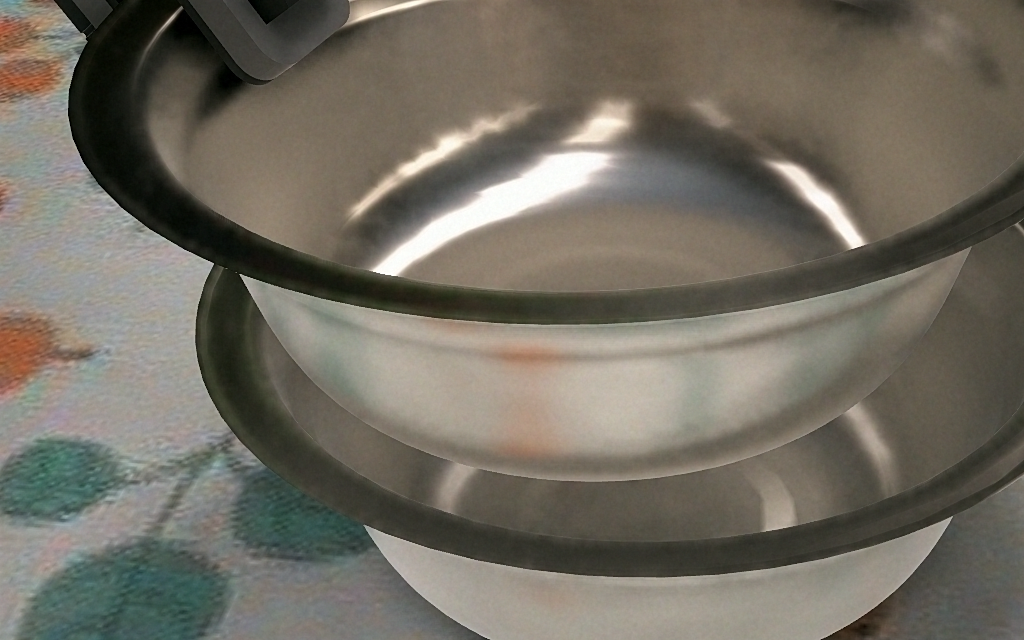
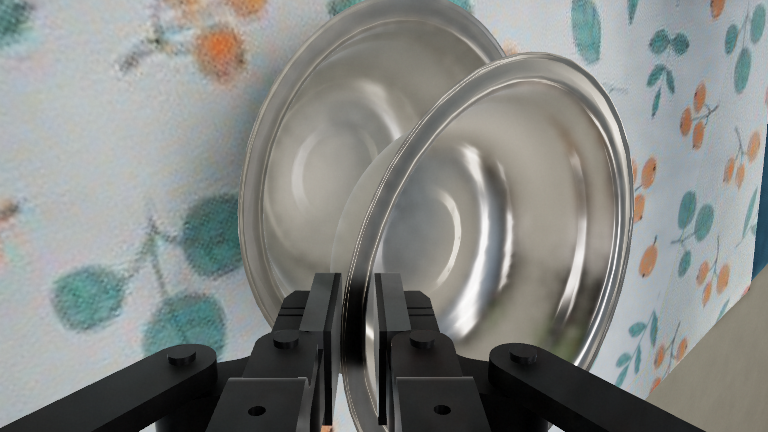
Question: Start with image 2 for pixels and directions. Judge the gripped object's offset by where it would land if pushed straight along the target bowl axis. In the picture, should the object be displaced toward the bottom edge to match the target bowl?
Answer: No

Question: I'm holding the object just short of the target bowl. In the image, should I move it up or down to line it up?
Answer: up

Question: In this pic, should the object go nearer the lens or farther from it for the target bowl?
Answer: Nearer
